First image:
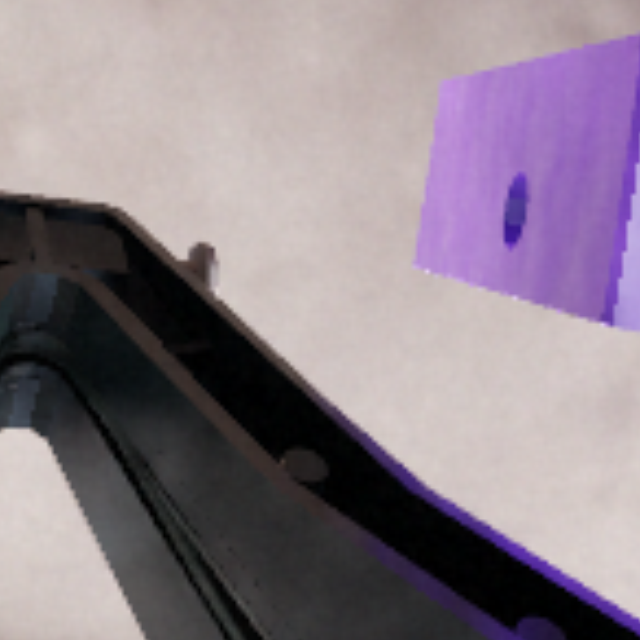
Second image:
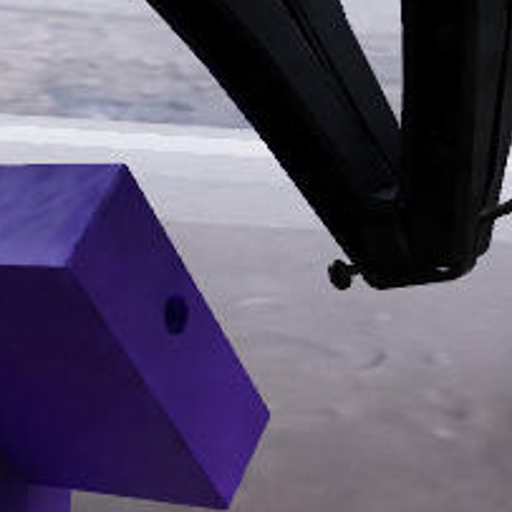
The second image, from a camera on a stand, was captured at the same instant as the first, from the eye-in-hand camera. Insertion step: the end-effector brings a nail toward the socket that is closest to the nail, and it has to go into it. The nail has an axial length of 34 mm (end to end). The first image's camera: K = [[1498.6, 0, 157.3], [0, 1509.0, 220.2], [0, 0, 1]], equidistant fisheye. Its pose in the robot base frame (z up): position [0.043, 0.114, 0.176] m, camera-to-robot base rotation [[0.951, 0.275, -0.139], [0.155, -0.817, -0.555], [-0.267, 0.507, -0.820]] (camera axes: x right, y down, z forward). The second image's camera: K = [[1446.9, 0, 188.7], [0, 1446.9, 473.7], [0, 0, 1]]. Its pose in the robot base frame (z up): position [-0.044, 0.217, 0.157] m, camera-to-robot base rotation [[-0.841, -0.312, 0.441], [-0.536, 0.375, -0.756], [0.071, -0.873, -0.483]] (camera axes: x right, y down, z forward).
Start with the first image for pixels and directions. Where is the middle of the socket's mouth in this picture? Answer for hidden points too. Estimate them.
(515, 210)
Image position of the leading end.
(206, 271)
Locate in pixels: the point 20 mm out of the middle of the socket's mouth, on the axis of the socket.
(252, 168)
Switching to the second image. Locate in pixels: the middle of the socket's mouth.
(176, 314)
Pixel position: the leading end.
(338, 275)
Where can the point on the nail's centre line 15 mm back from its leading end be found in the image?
(429, 239)
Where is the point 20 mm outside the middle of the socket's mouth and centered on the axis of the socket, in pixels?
(303, 320)
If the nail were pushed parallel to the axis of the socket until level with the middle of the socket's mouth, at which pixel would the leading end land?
(197, 271)
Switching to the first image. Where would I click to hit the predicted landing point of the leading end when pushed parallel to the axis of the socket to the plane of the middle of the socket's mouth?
(499, 315)
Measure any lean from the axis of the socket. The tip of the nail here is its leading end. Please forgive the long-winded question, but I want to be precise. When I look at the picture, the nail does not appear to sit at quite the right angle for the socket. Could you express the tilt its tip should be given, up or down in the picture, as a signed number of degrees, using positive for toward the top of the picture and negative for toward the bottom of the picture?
-7.7°
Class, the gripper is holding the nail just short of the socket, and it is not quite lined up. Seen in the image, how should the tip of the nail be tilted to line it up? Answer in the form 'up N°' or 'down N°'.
down 7.7°
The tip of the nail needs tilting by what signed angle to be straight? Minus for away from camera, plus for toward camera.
+20.5°
